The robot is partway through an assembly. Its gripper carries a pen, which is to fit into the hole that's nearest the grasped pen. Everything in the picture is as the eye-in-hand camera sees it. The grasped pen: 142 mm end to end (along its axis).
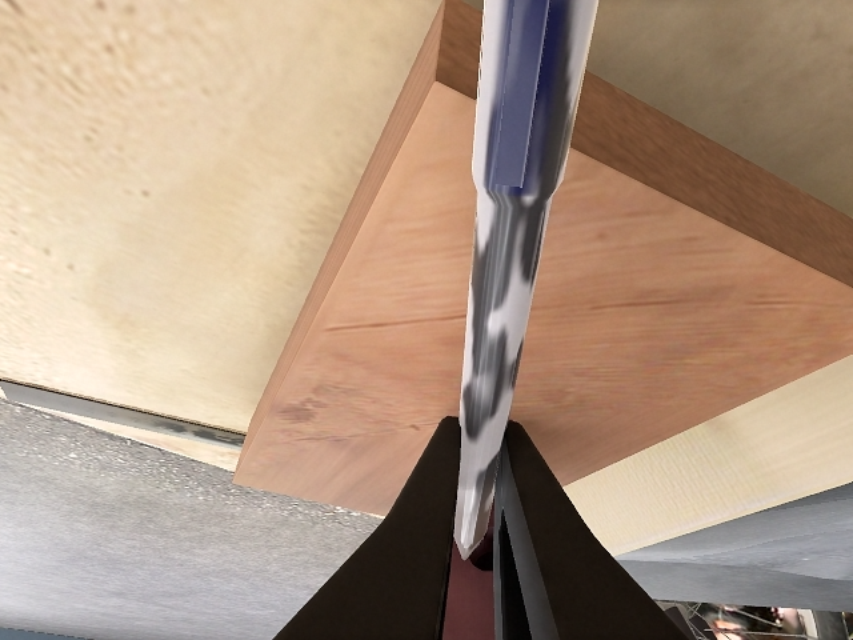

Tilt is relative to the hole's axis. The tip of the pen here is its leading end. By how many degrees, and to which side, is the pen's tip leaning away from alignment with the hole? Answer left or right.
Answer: 9 degrees, left
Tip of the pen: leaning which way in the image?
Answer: Left
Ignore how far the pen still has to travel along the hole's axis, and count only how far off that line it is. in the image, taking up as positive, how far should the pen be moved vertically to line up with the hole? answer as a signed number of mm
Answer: +3.2 mm
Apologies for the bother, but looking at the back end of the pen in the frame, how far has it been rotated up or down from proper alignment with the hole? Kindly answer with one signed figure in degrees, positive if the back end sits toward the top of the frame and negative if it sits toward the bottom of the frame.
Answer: +11°
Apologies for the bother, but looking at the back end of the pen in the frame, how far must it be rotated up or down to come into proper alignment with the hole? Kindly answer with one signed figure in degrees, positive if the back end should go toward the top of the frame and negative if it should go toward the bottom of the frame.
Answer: -11°
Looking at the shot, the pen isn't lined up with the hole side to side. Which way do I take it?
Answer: Right
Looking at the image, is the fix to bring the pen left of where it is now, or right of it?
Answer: The fix is to bring it right.
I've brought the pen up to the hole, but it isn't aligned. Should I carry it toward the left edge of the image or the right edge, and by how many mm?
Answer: The right edge, 5.5 mm
